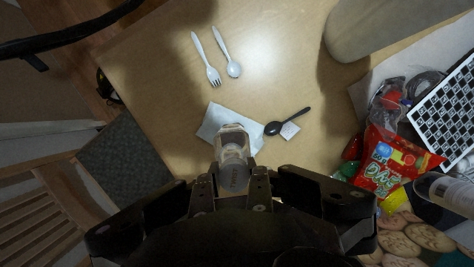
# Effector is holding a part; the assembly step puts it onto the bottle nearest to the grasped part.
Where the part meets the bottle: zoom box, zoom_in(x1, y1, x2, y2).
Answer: zoom_in(180, 120, 280, 220)
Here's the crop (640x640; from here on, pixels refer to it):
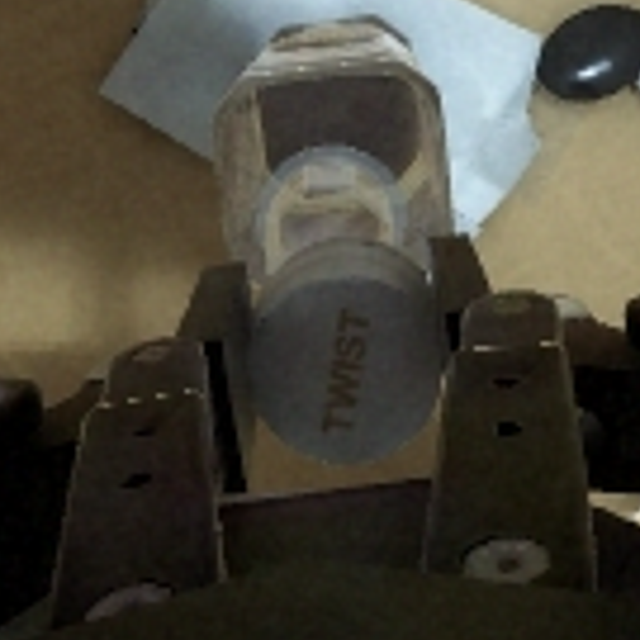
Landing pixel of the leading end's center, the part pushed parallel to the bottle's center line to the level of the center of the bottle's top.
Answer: (347, 275)
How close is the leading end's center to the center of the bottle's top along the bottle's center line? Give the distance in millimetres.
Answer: Unclear at this size: probably 23 to 44 mm. A closer look would help.
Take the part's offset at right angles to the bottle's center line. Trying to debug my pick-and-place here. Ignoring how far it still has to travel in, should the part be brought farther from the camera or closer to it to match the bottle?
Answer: Closer
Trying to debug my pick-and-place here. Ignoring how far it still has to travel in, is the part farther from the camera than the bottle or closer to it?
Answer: Farther
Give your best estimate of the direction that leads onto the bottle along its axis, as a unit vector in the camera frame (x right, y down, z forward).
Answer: [-0.02, -0.14, 0.99]
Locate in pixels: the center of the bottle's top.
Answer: (328, 248)
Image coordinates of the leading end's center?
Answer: (348, 328)
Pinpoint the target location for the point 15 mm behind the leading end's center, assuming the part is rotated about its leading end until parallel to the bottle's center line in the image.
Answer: (348, 365)
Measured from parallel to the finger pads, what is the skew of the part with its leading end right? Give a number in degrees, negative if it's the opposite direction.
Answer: 0
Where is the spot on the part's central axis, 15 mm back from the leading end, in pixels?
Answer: (347, 358)
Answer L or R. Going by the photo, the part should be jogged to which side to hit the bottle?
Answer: L
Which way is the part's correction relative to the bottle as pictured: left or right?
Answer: Left
